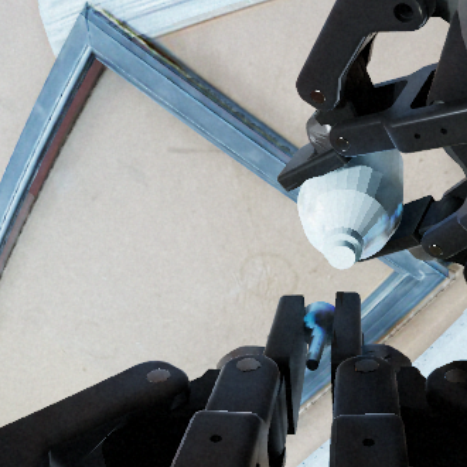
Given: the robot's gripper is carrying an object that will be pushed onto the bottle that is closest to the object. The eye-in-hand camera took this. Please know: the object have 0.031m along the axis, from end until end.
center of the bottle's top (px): [341, 257]
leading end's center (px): [320, 323]
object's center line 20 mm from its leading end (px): [314, 346]
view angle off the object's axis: 18 degrees
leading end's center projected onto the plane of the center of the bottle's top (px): [329, 268]
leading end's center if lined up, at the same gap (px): [334, 312]

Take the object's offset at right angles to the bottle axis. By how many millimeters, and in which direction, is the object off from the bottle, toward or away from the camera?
4.7 mm away from the camera

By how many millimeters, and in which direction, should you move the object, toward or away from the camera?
4.7 mm toward the camera

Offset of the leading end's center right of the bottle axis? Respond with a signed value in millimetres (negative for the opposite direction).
-3.4

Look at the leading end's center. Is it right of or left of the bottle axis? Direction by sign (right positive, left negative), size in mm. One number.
-3.4

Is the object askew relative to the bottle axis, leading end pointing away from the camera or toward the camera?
away

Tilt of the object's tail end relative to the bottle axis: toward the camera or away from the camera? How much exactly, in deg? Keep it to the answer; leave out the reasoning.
toward, 22 degrees
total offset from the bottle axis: 5.8 mm
